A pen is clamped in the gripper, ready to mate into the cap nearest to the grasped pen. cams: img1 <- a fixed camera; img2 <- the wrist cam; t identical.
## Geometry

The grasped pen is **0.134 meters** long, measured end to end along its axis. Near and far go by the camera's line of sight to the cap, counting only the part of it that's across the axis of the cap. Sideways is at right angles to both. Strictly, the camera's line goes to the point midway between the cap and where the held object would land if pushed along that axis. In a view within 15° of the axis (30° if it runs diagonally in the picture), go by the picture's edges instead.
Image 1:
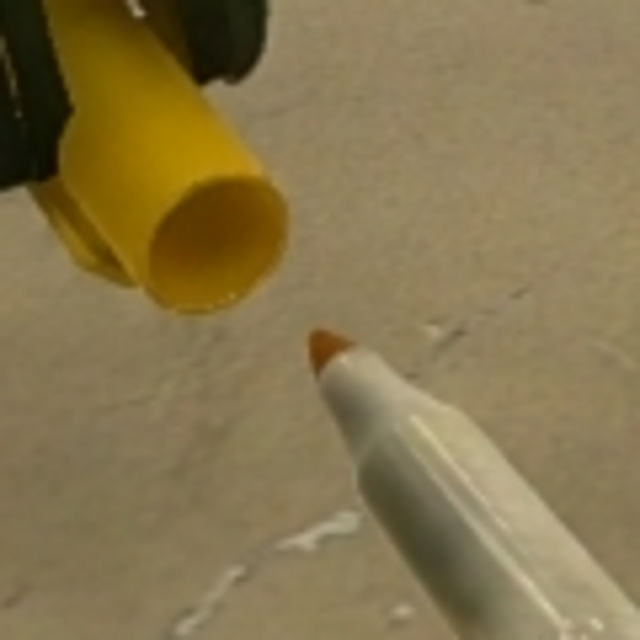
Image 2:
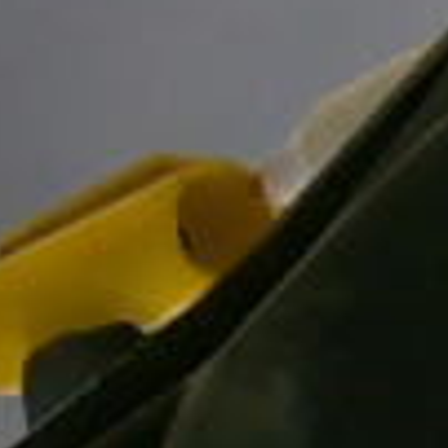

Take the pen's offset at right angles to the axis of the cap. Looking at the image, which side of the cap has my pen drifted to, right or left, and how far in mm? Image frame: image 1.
Right, 1.5 mm
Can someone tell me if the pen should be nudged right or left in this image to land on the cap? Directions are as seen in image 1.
It should be nudged left.
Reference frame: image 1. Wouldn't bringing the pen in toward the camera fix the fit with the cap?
Yes
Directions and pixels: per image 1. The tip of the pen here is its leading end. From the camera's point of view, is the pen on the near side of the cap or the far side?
The far side.
